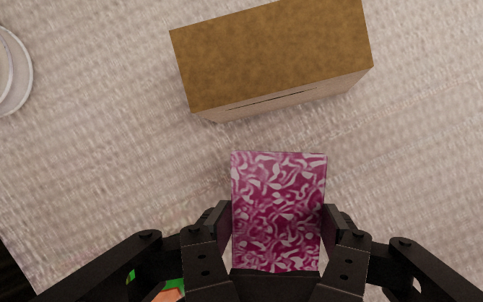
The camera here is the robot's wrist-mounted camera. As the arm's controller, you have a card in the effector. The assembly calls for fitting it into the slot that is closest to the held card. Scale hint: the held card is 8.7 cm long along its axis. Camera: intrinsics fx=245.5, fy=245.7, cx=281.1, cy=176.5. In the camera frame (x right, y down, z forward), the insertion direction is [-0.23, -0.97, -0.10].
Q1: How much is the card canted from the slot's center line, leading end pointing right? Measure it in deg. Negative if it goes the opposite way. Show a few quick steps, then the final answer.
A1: Leading end at x=279, y=151
50 mm back along its center line: x=276, y=229
If it were straight, that would be at x=298, y=232
The difference has a component of 21.4 px left
At about 1.62 px/mm, that's 21.4 / 1.62 = 13.2 mm
Its back end leans asin(13.2 / 50) = 15° that way, so its leading end points right
Answer: +15
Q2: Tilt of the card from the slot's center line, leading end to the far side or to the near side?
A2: near side
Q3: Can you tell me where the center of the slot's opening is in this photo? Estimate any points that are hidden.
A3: x=270, y=99
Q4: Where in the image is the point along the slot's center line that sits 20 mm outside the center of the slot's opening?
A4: x=278, y=131
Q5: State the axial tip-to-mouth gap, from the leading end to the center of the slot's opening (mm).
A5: 32.4
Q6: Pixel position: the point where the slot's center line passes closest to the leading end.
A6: x=282, y=150
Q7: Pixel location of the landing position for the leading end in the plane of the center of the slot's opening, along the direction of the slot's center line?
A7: x=265, y=95
